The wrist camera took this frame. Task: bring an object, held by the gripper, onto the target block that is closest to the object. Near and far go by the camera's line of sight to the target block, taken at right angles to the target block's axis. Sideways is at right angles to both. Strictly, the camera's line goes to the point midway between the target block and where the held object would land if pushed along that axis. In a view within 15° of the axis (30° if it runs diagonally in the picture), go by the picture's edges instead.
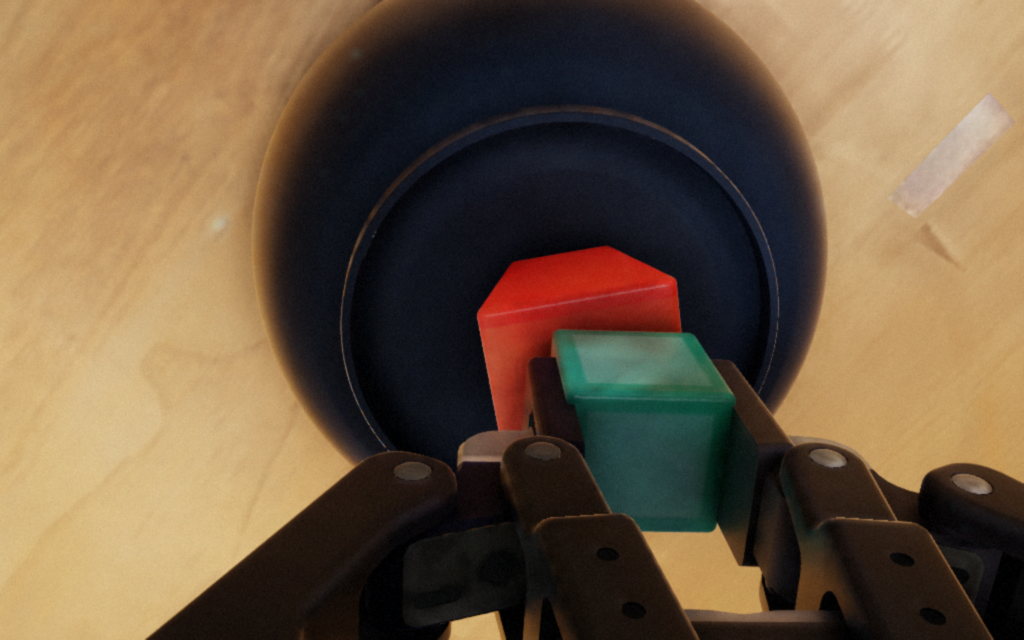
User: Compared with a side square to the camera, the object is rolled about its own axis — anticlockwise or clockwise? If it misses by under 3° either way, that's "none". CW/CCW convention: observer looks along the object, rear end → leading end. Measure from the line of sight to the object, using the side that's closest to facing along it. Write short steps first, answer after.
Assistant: Across its leading end, its midline runs from (547, 390) to (687, 394)
Square to the camera, that would run from (551, 416) to (685, 368)
So it's rolled about 24° clockwise
Answer: Clockwise

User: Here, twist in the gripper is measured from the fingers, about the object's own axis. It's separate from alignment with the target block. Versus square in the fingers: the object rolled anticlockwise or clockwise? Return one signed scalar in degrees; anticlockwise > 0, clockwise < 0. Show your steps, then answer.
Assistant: Across its leading end, its midline runs from (547, 390) to (687, 394)
Square in the fingers, that would run from (547, 389) to (687, 394)
So it's rolled about 1° anticlockwise
Answer: 1

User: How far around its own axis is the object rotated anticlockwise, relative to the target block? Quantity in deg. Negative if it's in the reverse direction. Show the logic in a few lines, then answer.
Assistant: Across its leading end, its midline runs from (547, 390) to (687, 394)
Matched to the target block, that would run from (548, 403) to (687, 380)
So it's rolled about 12° clockwise
Answer: -12

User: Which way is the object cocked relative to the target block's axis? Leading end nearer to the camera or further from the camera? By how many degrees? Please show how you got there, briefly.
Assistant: If it were straight, the object would be seen about 28° from end-on
It's seen about 27° from end-on
Its rear end leans 28 - 27 = 1° nearer to the camera, so its leading end points further from the camera
Answer: 1° further

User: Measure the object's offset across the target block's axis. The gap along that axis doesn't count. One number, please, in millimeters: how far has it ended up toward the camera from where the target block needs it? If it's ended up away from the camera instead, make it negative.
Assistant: -3.1 mm
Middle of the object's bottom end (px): (617, 392)
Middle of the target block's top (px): (589, 383)
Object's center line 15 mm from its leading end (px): (630, 427)
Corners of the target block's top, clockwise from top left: (476, 312), (677, 278), (693, 448), (507, 480)
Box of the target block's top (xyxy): [476, 278, 693, 480]
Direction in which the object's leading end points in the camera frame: [-0.05, -0.35, 0.93]
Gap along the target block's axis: 2.1 mm
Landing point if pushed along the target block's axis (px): (616, 387)
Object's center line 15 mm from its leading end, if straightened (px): (632, 427)
